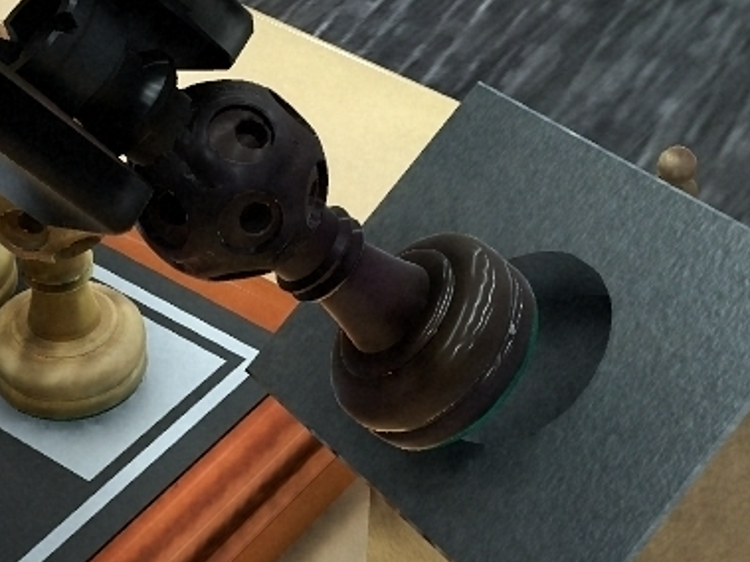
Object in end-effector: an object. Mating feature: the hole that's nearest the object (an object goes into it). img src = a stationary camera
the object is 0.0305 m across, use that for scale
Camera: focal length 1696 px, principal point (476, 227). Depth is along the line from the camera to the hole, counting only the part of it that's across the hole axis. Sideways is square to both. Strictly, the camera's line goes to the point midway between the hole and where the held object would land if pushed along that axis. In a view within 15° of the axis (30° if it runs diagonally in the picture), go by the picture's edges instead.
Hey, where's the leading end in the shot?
(457, 358)
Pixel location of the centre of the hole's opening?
(516, 344)
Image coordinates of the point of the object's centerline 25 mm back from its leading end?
(337, 265)
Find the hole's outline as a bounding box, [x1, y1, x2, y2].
[426, 251, 611, 444]
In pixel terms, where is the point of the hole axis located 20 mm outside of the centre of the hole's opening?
(439, 276)
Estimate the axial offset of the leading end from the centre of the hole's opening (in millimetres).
7 mm
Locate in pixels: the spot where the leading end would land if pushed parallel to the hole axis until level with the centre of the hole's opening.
(483, 380)
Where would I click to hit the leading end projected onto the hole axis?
(490, 322)
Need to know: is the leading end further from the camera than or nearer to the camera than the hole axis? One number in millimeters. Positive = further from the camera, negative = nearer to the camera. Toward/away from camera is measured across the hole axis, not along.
0
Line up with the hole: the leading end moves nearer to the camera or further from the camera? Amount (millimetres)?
0 mm
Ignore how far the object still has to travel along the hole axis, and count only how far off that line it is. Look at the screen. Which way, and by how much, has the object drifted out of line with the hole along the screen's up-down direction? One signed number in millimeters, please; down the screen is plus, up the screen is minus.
+7 mm
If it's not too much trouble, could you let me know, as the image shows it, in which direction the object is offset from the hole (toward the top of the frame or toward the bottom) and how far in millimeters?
Toward the bottom of the frame, 7 mm
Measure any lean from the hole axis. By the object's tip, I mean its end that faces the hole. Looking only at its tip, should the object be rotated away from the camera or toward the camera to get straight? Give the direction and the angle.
Away from the camera, 8°
